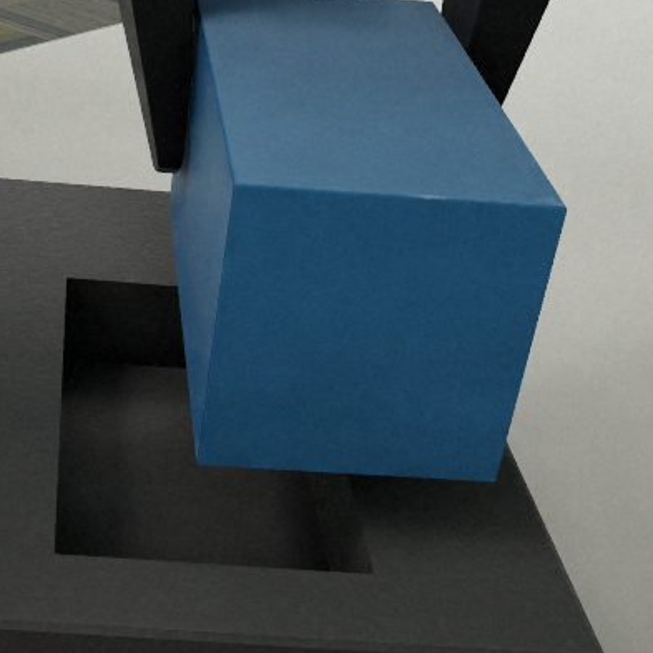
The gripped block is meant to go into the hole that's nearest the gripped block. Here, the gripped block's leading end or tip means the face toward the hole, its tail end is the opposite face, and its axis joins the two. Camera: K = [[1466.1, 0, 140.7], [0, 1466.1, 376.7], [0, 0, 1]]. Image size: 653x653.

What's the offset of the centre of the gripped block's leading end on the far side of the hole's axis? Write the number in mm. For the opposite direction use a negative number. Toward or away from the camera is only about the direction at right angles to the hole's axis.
10.4

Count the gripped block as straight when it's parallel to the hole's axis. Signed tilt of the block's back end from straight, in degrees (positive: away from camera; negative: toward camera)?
-2°

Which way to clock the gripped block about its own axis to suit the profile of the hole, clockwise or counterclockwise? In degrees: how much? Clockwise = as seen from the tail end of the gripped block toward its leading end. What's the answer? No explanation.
0°

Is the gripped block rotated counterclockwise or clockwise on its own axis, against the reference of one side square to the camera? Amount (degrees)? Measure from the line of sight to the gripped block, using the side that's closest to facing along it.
counterclockwise, 12°

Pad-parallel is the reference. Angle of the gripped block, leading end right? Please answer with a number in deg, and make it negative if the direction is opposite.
1
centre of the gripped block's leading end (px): [308, 324]
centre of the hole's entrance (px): [196, 403]
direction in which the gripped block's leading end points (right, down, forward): [-0.09, 0.85, 0.52]
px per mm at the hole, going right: 6.5
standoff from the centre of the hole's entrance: 11.0 mm
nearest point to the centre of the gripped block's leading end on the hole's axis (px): [205, 339]
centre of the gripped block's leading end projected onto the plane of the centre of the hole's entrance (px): [298, 386]
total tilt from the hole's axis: 2°
